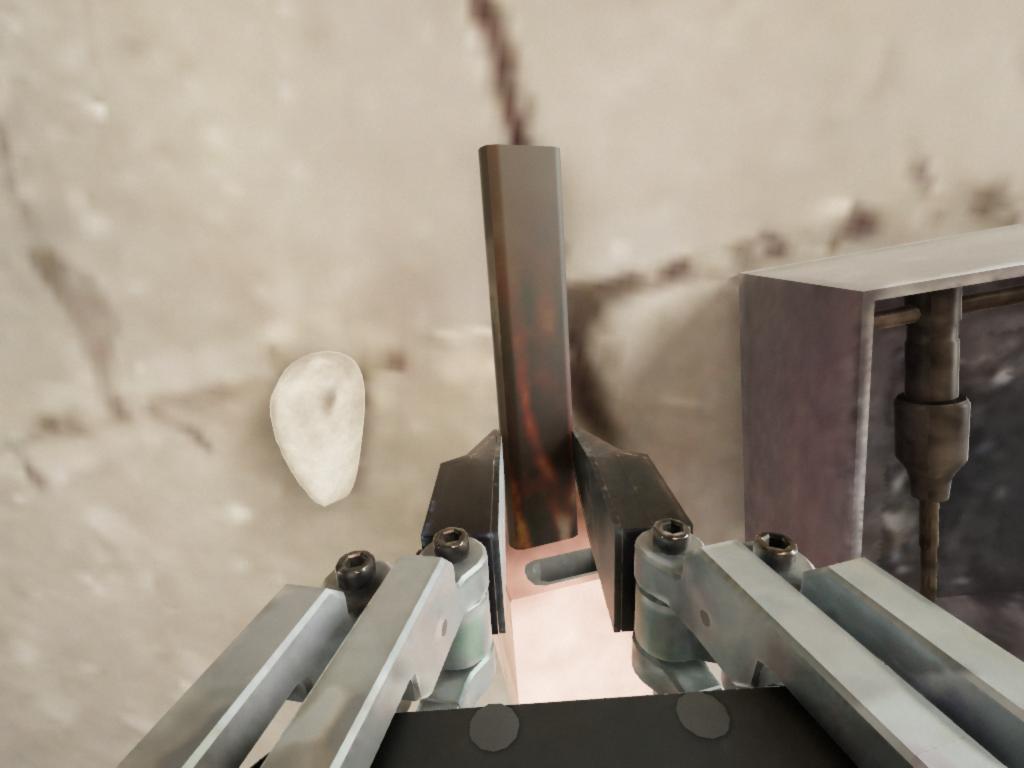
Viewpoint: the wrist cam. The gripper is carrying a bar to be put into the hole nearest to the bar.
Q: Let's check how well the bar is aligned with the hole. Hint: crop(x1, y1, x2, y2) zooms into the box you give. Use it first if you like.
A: crop(370, 300, 740, 670)
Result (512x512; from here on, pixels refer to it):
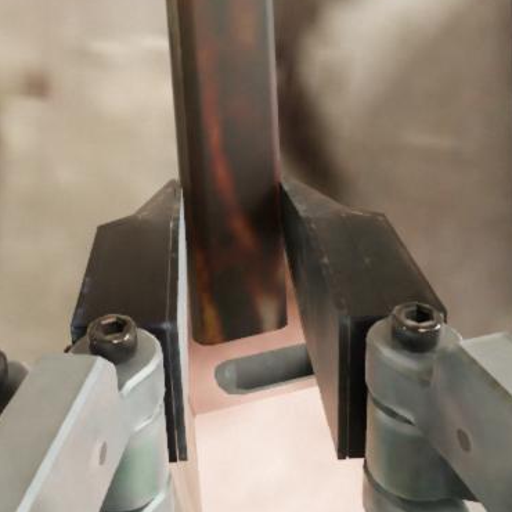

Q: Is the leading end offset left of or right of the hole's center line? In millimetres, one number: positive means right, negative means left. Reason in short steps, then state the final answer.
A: Leading end at (239, 328), hole at (278, 366)
Gap along the axis ≈ 4.5 mm
Pushed straight in, it lands at (240, 347)
Its miss has a component of 37.3 px left
Scale that way ≈ 5.08 px/mm
Offset = 37.3 / 5.08 = 7.3 mm
So: -7.3

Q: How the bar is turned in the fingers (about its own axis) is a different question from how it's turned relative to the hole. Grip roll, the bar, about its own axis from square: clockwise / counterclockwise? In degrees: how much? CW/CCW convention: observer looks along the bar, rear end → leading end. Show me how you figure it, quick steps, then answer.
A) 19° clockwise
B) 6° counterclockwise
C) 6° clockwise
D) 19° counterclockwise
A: Across its leading end, its midline runs from (192, 339) to (284, 317)
Square in the fingers, that would run from (190, 331) to (289, 325)
So it's rolled about 19° counterclockwise
So: D

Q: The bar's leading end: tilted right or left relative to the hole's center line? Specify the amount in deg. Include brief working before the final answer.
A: Leading end at (239, 328)
50 mm back along its center line: (224, 81)
If it were straight, that would be at (225, 86)
The difference has a component of 1.2 px left
At about 5.48 px/mm, that's 1.2 / 5.48 = 0.2 mm
Its rear end leans asin(0.2 / 50) = 0° that way
So: 0°

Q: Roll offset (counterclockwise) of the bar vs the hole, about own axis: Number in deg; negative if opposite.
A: 6

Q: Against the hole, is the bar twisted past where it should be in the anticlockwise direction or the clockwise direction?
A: anticlockwise

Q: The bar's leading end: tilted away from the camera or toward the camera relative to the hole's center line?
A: Toward

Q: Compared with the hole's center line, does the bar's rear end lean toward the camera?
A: No

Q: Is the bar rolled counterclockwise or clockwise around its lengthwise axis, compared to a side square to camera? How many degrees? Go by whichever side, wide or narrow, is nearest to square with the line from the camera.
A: Counterclockwise, 21°

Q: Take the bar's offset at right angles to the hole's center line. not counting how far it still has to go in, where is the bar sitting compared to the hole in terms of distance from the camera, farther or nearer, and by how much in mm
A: farther, 6.3 mm
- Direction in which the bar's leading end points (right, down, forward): [0.07, 0.98, 0.20]
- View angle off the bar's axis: 61°
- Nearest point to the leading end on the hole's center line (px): (278, 346)
